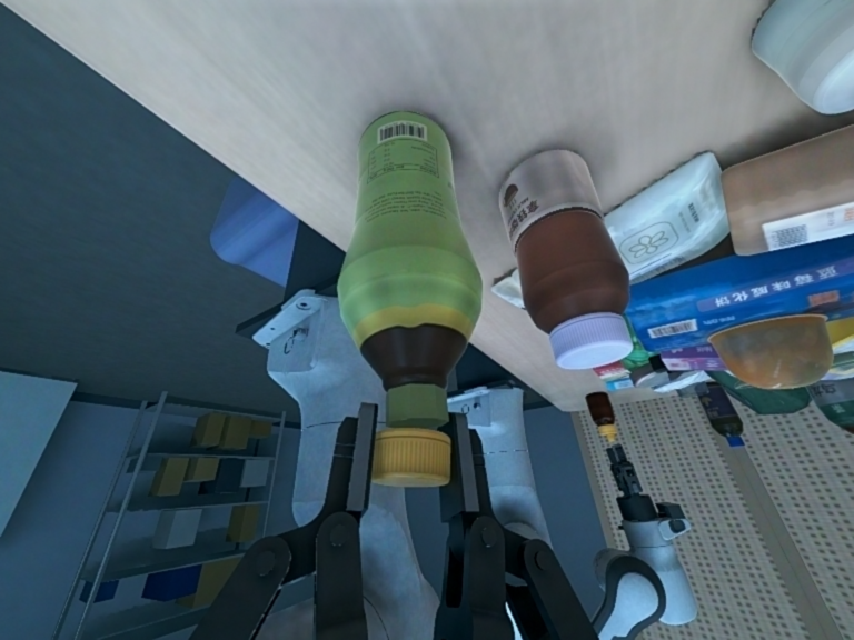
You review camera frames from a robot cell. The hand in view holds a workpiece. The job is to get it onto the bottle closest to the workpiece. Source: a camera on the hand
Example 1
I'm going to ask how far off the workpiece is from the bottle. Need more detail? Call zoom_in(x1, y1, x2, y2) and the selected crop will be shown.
zoom_in(360, 390, 490, 520)
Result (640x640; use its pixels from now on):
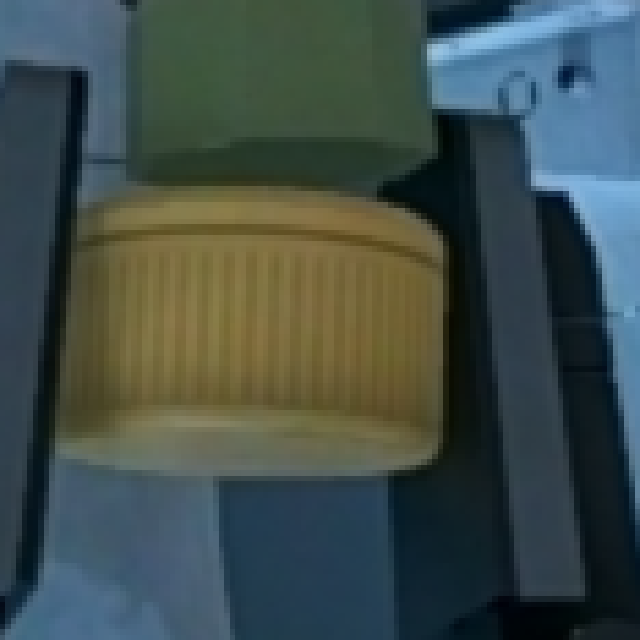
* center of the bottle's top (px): (278, 167)
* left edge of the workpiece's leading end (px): (56, 228)
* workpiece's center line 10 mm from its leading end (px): (244, 366)
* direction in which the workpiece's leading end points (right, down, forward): [0.02, -0.83, 0.56]
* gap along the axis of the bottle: 5 mm
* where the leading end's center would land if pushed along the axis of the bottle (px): (248, 169)
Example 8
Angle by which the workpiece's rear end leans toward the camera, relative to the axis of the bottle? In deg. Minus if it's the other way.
5
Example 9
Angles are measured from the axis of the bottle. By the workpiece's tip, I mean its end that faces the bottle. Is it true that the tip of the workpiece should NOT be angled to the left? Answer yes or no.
no
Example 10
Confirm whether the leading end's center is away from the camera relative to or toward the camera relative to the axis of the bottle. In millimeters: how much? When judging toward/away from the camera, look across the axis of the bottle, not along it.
Unclear from this view: somewhere between 8 mm toward and 3 mm away. I'd look again from closer, or from another side.
